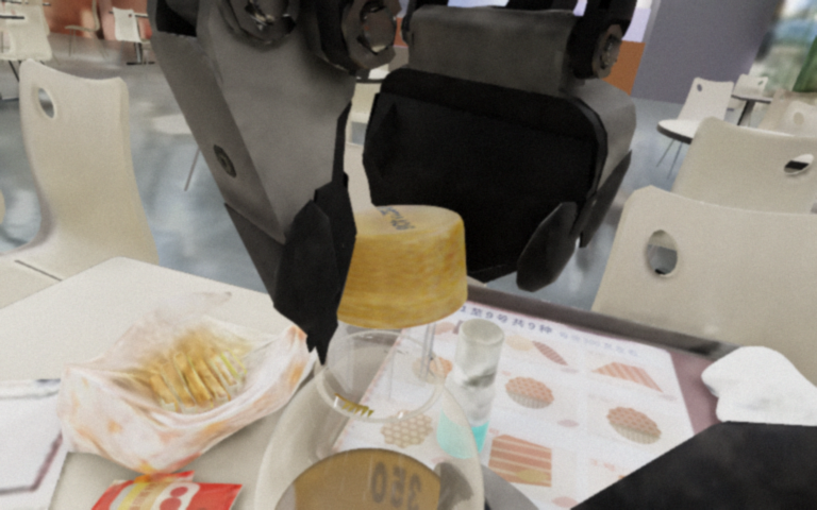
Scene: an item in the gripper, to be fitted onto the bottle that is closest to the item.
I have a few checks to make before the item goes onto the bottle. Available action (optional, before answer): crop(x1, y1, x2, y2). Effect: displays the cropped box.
crop(270, 180, 500, 410)
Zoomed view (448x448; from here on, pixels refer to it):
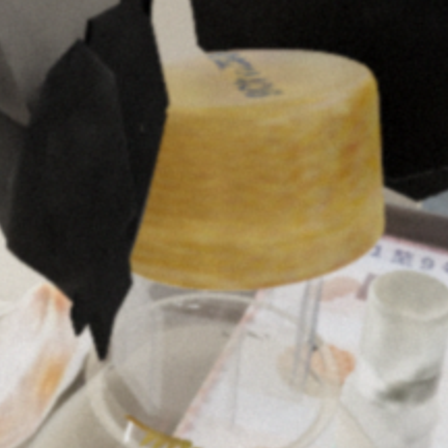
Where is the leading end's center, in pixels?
(247, 231)
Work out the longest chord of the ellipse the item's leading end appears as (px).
275 px
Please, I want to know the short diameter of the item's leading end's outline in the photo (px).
106 px
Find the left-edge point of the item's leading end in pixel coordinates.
(111, 238)
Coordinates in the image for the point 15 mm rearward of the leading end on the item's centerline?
(237, 95)
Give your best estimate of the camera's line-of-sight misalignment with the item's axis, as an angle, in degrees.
67.6°
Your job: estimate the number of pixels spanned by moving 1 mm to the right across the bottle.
9.0
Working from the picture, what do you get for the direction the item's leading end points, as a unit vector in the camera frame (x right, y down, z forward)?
[0.06, 0.95, 0.30]
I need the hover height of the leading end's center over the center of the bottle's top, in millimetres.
6 mm
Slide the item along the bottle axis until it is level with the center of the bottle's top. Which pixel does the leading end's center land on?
(242, 276)
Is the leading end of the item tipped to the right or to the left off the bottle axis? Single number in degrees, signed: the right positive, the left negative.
8.9
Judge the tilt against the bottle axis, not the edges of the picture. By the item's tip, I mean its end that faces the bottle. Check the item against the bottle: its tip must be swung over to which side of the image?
Left
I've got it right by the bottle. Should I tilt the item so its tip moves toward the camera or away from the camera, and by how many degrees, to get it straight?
Tip away from the camera, 10.0°
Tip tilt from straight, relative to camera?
10.0° toward the camera.
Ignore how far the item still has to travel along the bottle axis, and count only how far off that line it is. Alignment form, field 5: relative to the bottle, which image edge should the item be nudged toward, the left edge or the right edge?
Left edge
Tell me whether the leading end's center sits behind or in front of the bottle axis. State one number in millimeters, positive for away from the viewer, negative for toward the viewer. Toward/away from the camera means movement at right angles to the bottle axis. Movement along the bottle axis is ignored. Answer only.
-2
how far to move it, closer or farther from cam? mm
farther, 2 mm
